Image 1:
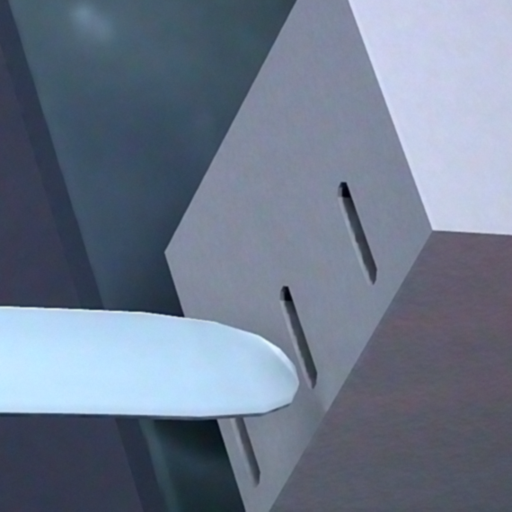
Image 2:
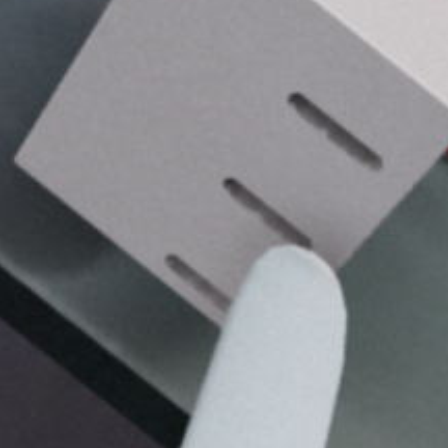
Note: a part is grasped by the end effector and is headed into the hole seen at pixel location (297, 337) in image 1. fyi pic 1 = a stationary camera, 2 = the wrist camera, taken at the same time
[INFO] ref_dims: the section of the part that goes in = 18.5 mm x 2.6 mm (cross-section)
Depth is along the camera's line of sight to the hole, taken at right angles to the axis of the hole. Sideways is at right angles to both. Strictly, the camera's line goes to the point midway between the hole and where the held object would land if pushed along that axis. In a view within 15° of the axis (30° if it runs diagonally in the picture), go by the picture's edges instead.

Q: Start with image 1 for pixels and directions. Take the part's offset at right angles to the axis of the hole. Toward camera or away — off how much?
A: 9 mm toward the camera.

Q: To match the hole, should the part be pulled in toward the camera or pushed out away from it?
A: Pushed out

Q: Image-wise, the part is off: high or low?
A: Low

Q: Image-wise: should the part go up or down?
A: Up

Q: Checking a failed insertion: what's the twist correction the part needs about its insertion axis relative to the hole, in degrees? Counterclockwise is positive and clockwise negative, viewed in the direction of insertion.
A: -2°

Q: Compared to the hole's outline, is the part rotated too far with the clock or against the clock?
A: against

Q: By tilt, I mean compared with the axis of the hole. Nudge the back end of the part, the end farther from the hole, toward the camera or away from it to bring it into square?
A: Away from it

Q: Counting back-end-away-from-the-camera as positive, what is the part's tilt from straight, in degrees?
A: -15 degrees
